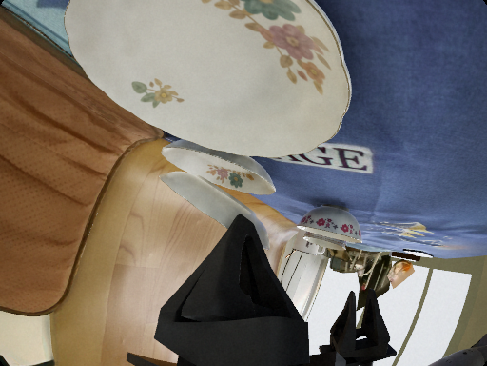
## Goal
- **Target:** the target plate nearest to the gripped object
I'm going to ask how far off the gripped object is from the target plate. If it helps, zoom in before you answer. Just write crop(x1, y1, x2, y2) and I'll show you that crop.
crop(100, 50, 350, 300)
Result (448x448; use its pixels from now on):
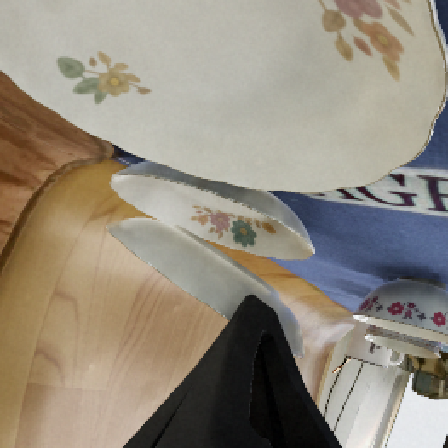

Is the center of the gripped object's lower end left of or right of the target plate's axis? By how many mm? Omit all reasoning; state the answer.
right, 14.3 mm

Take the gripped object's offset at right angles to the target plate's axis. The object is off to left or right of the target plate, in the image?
Right

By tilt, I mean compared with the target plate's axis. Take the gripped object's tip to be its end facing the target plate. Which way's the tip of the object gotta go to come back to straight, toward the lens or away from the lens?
Away

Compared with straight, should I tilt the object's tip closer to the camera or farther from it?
Farther from the camera.

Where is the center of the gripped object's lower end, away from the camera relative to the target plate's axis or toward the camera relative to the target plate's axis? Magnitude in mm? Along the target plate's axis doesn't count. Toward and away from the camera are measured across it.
Can't tell exactly from this view: somewhere between 18.0 mm toward and 1.0 mm away. A closer look or another angle would help.

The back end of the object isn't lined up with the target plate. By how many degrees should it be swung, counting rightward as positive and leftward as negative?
+14.6°

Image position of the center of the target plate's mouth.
[209, 222]

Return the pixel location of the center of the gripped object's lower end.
[226, 259]

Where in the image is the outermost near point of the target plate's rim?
[214, 193]

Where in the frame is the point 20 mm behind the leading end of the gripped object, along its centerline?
[203, 293]

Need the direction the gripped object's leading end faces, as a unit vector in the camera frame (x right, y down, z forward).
[0.54, -0.82, 0.15]

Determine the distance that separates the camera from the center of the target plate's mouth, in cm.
19.7 cm

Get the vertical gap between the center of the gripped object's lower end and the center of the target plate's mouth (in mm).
17.2 mm

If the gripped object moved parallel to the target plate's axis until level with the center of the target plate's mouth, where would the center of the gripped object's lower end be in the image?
[237, 227]
